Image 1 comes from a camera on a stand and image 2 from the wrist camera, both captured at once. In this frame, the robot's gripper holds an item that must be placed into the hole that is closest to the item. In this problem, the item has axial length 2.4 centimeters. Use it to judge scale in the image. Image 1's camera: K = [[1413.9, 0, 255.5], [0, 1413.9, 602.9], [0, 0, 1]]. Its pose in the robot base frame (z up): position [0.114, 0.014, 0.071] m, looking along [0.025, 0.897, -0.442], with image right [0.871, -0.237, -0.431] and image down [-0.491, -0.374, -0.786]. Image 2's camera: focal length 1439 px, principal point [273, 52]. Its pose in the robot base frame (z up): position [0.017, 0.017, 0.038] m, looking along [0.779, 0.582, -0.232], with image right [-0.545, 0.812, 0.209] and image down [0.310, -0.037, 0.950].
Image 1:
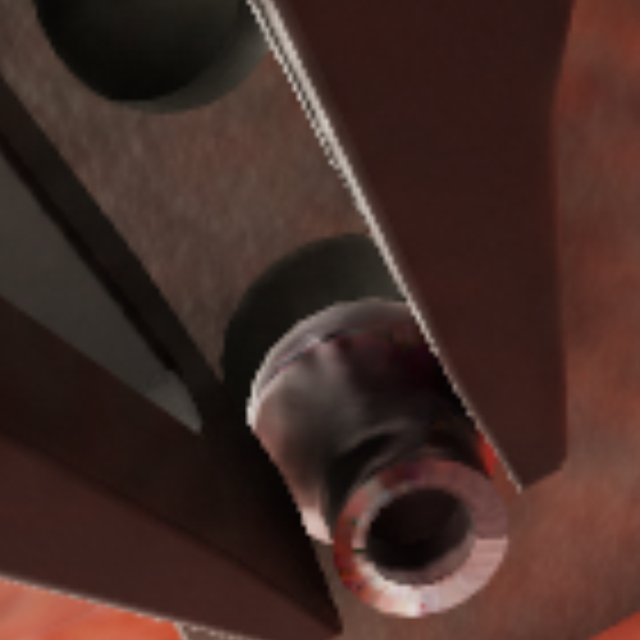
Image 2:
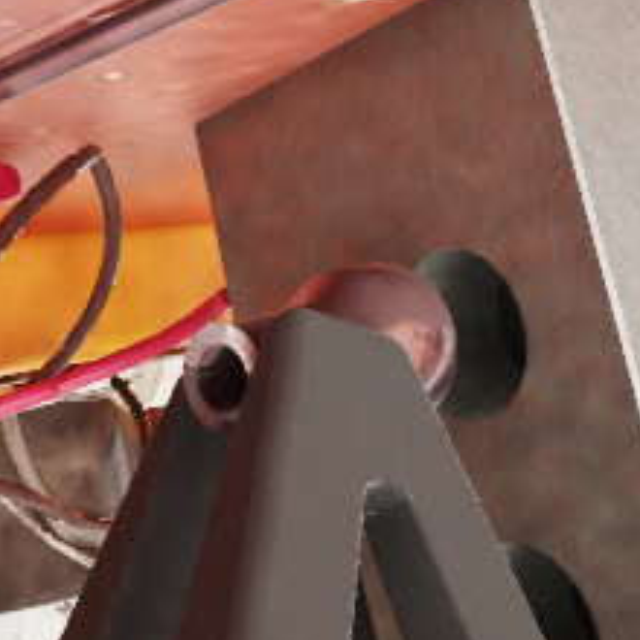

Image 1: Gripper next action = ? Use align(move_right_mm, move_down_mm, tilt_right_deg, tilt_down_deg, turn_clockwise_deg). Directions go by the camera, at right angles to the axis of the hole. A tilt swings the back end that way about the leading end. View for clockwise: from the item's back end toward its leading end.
align(1.4, -1.4, 10, -4, 0)
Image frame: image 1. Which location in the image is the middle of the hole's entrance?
[340, 353]
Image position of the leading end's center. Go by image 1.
[359, 401]
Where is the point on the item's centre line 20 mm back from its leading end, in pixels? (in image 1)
[402, 511]
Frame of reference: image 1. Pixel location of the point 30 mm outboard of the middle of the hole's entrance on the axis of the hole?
[488, 463]
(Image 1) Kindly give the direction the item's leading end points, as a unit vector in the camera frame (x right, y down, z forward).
[-0.06, -0.45, 0.89]
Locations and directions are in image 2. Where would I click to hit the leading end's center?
[400, 340]
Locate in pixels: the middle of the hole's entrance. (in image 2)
[460, 335]
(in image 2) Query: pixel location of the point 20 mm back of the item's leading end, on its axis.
[260, 370]
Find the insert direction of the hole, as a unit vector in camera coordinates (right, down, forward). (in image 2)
[0.81, -0.04, 0.58]
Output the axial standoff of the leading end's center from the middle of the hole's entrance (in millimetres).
9.5 mm
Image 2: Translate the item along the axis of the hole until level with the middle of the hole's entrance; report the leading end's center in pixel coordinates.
[470, 326]
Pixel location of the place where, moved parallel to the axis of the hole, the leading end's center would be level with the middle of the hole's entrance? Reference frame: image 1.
[323, 371]
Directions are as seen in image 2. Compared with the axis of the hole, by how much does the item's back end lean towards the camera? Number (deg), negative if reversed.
11
